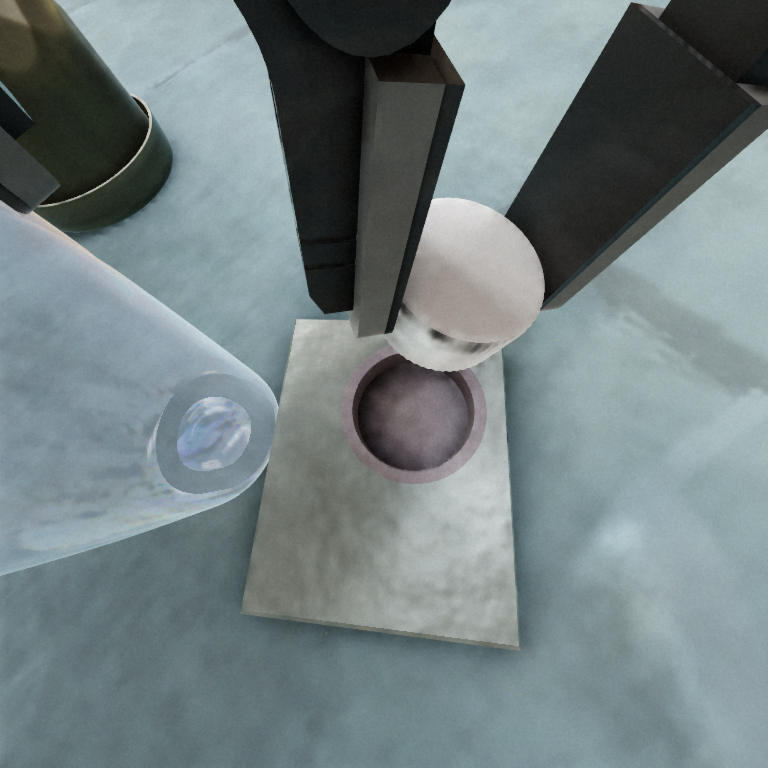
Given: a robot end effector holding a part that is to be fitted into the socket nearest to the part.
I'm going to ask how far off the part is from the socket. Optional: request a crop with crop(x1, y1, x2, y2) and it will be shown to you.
crop(260, 230, 630, 600)
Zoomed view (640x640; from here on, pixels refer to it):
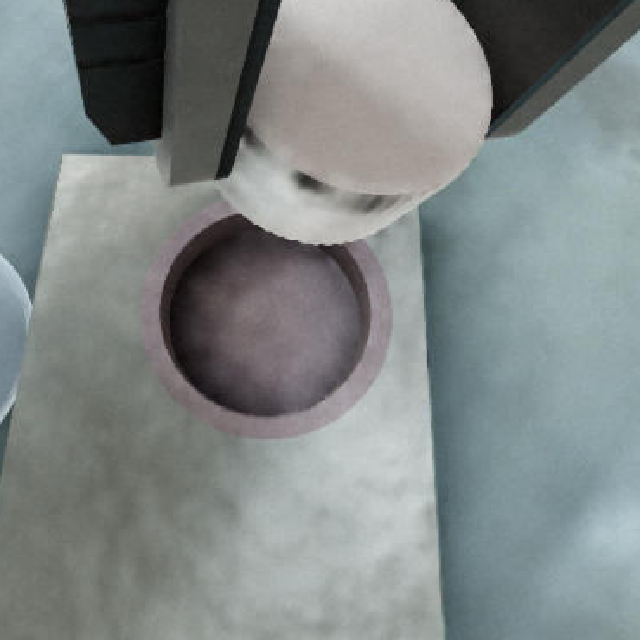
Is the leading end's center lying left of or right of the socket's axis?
right
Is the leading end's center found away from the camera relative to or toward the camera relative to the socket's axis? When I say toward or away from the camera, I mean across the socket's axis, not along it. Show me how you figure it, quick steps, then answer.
Leading end at [308, 136], socket at [263, 306]
Gap along the axis ≈ 24.0 mm
Pushed straight in, it lands at [295, 209]
Its miss has a component of 100.5 px away from the camera
Scale that way ≈ 5.32 px/mm
Offset = 100.5 / 5.32 = 18.9 mm
=> away
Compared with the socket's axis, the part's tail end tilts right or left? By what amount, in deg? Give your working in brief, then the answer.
Leading end at [308, 136]
10 mm back along its center line: [338, 92]
If it were straight, that would be at [316, 89]
The difference has a component of 22.2 px right
At about 8.71 px/mm, that's 22.2 / 8.71 = 2.5 mm
Its tail end leans asin(2.5 / 10) = 14° that way, so its leading end points left
=> right, 14 degrees
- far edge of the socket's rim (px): [276, 211]
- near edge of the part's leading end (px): [295, 245]
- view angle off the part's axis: 37 degrees
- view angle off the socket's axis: 13 degrees
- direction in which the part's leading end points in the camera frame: [-0.17, 0.27, 0.95]
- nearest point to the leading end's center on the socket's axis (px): [265, 264]
